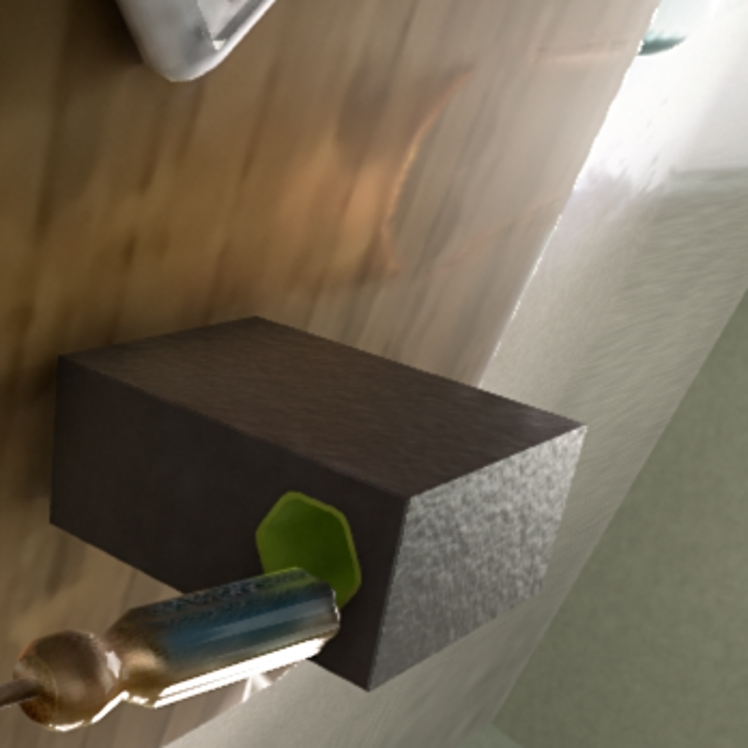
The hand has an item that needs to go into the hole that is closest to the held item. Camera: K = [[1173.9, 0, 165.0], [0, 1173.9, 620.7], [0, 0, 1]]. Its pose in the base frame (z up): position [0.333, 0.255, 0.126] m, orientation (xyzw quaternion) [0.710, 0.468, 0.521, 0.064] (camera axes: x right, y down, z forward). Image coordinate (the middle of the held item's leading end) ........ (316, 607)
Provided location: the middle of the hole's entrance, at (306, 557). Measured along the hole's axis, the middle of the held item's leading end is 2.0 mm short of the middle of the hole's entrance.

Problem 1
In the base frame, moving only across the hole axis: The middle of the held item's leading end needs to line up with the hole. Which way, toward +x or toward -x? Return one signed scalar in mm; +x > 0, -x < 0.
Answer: -4.6
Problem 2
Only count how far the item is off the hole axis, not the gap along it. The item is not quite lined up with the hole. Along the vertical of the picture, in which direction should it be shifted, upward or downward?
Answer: Upward
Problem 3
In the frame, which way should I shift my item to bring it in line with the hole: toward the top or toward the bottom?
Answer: top
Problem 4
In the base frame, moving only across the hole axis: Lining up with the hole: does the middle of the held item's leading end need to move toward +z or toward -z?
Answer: -z
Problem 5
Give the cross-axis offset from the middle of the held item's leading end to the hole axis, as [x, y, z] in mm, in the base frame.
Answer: [-4.6, 1.8, -6.0]
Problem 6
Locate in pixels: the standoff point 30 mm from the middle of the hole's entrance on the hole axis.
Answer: (177, 613)
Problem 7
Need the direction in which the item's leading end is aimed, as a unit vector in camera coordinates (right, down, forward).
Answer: [0.72, -0.19, 0.67]
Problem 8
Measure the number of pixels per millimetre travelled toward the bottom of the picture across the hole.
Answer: 6.3
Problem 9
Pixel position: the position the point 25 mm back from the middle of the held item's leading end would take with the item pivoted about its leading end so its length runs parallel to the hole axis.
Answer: (211, 657)
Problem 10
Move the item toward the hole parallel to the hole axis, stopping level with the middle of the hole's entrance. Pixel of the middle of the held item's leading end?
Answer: (324, 603)
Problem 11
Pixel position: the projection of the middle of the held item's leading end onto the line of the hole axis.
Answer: (299, 560)
